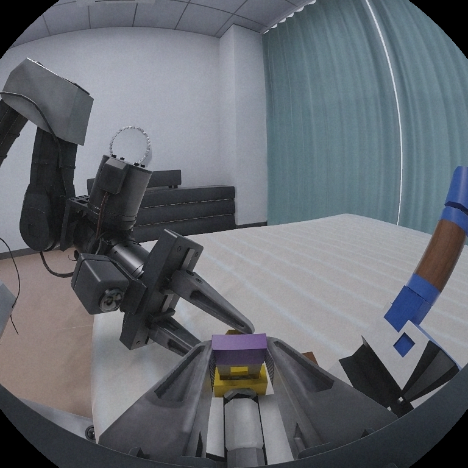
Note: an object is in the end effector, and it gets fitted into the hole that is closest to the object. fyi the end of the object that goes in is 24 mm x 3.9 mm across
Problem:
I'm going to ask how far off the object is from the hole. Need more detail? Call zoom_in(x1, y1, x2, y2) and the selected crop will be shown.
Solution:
zoom_in(180, 310, 290, 420)
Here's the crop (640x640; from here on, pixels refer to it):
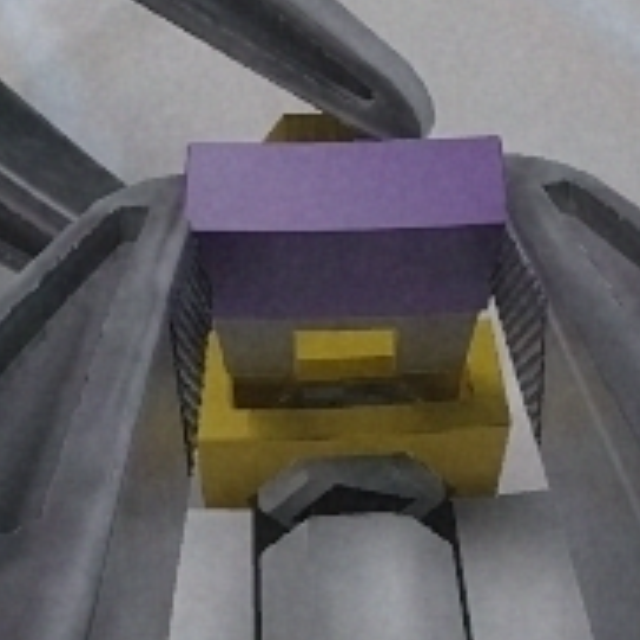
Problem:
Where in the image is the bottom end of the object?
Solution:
[345, 367]
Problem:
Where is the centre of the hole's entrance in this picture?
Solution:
[349, 382]
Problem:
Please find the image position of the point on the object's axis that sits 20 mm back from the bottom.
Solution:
[345, 297]
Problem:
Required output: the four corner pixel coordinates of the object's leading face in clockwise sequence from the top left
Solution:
[236, 356], [454, 351], [455, 374], [235, 379]
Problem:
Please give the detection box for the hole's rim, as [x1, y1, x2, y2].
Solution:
[229, 350, 472, 409]
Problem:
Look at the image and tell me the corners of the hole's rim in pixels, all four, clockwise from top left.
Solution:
[230, 361], [464, 350], [472, 397], [229, 409]
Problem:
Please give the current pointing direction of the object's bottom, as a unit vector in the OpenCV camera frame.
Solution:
[0.02, 0.86, 0.52]
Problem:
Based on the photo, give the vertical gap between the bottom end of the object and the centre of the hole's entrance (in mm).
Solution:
2.4
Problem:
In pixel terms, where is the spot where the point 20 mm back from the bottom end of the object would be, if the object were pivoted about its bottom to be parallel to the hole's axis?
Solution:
[347, 250]
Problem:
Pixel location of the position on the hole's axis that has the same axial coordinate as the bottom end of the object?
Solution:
[349, 369]
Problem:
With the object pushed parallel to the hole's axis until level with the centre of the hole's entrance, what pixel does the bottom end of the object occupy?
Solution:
[345, 379]
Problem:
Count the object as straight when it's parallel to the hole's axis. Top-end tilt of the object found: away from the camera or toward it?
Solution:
The top end is tilted 15° toward the camera.
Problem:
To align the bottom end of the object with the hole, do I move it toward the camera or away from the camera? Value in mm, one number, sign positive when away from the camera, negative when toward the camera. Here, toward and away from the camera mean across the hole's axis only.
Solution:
-0.3
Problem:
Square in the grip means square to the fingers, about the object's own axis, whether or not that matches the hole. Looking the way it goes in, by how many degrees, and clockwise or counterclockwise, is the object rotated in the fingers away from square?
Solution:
It's rotated 2° clockwise away from square.
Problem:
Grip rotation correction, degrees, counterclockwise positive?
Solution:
+2°
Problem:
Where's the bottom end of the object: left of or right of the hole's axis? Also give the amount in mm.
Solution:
0.4 mm left
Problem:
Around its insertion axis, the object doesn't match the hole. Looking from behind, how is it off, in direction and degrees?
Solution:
Clockwise by 2°
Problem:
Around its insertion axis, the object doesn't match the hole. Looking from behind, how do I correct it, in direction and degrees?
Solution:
Counter-clockwise by 2°
